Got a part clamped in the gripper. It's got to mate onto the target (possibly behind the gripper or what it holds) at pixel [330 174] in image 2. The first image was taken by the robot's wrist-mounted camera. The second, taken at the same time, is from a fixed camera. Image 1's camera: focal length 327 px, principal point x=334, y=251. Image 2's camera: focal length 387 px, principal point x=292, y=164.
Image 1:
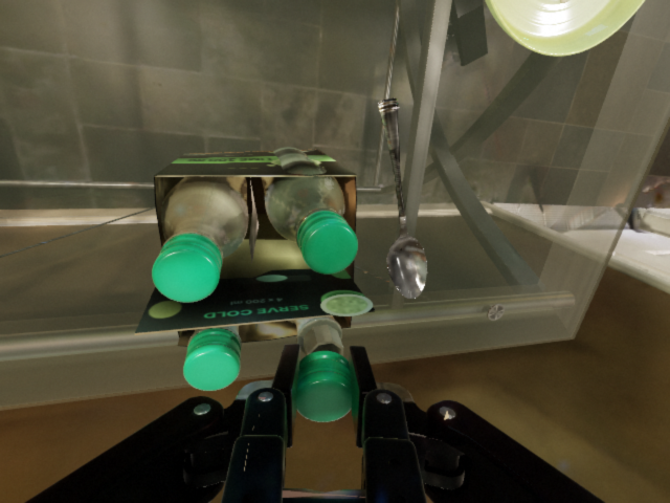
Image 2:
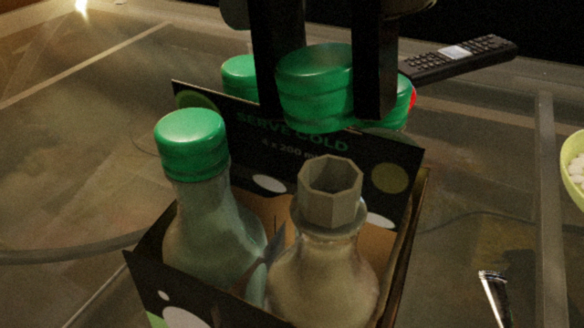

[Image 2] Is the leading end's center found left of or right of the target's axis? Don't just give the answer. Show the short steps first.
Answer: Leading end at x=326, y=112, target at x=330, y=174
Gap along the axis ≈ 17.2 mm
Pushed straight on, it lands at x=324, y=156
Its miss has a component of 6.9 px left
Scale that way ≈ 3.15 px/mm
Offset = 6.9 / 3.15 = 2.2 mm
So: Left
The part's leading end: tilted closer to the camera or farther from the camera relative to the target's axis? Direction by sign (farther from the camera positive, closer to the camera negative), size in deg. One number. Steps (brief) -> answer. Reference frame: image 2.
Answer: Leading end at x=326, y=112
10 mm back along its center line: x=320, y=81
If it were straight, that would be at x=327, y=82
The difference has a component of 1.0 px farther from the camera
At about 1.68 px/mm, that's 1.0 / 1.68 = 0.6 mm
Its rear end leans asin(0.6 / 10) = 3° that way, so its leading end points closer to the camera
So: -3
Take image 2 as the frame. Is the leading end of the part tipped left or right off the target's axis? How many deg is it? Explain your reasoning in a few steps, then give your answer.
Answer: Leading end at x=326, y=112
10 mm back along its center line: x=320, y=81
If it were straight, that would be at x=327, y=82
The difference has a component of 7.2 px left
At about 3.53 px/mm, that's 7.2 / 3.53 = 2.0 mm
Its rear end leans asin(2.0 / 10) = 12° that way, so its leading end points right
So: 12° right
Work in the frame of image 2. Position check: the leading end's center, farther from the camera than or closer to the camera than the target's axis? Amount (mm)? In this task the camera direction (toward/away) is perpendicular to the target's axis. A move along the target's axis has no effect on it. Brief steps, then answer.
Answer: Image 2: leading end at x=326, y=112, target at x=330, y=174
Image 1: leading end at x=323, y=371, target at x=325, y=356
Let g be the gap along the axis, d the offset away from image 2's camera, and s the offset to the right in image 2
s ≈ -2.2 mm
In image 2 it looks 18.5 mm out along the axis: 0.75 g + 0.66 d + 0.01 s = 18.5
In image 1 it looks 5.8 mm out along the axis: 0.69 g - 0.72 d - 0.05 s = 5.8
Solving: g = 17.2 mm, d = 8.6 mm
So: 8.6 mm farther
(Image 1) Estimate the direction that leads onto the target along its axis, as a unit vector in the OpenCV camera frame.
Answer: [-0.24, -0.40, 0.88]
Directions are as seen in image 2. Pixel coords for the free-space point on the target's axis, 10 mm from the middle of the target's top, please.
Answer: x=331, y=148
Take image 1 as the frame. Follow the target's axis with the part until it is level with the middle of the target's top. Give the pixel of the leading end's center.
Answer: x=316, y=346
